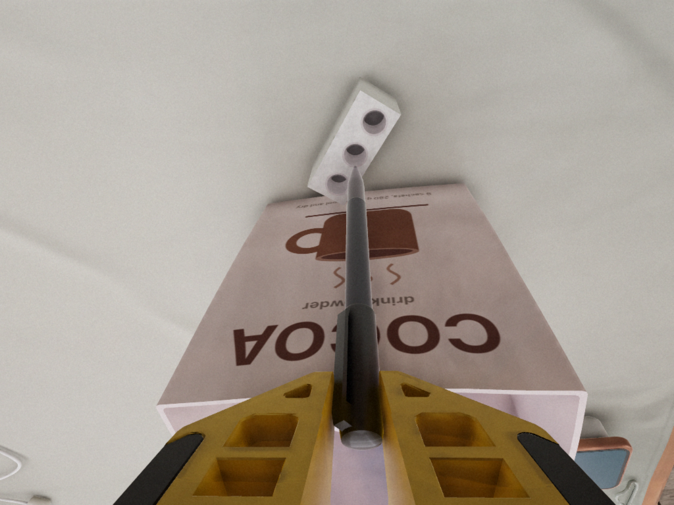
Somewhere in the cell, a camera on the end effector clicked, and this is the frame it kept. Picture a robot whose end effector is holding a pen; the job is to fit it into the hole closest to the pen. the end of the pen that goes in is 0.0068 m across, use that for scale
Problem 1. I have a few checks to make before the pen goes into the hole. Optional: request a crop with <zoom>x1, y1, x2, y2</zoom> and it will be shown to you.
<zoom>300, 110, 400, 210</zoom>
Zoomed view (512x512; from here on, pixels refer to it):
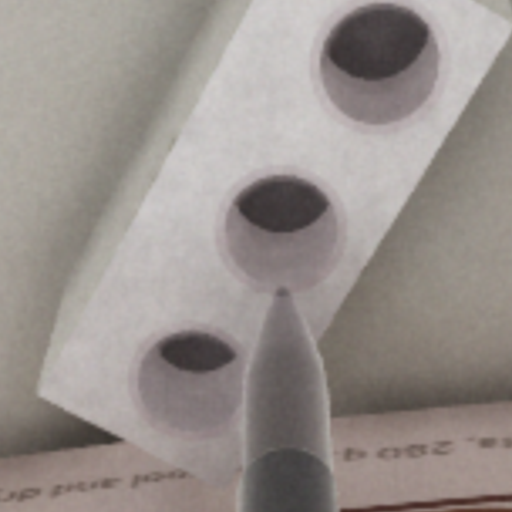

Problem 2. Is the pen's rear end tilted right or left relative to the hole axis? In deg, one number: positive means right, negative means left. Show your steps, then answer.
Leading end at (282, 288)
30 mm back along its center line: (284, 425)
If it were straight, that would be at (279, 406)
The difference has a component of 5.4 px right
At about 10.77 px/mm, that's 5.4 / 10.77 = 0.5 mm
Its rear end leans asin(0.5 / 30) = 1° that way, so its leading end points left
=> 1

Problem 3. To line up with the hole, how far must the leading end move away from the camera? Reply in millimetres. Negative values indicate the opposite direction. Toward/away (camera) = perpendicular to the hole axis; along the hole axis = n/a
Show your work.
Leading end at (282, 288), hole at (281, 231)
Gap along the axis ≈ 1.4 mm
Pushed straight in, it lands at (282, 283)
Its miss has a component of 52.4 px away from the camera
Scale that way ≈ 9.19 px/mm
Offset = 52.4 / 9.19 = 5.7 mm
=> -5.7

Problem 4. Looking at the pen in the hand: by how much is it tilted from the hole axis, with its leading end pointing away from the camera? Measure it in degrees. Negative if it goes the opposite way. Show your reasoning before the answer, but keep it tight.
Leading end at (282, 288)
30 mm back along its center line: (284, 425)
If it were straight, that would be at (279, 406)
The difference has a component of 19.6 px away from the camera
At about 9.93 px/mm, that's 19.6 / 9.93 = 2.0 mm
Its rear end leans asin(2.0 / 30) = 4° that way, so its leading end points toward the camera
=> -4
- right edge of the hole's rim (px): (338, 232)
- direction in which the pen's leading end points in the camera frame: [0.03, -0.61, 0.79]
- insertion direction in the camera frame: [0.05, -0.55, 0.83]
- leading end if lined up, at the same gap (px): (280, 235)
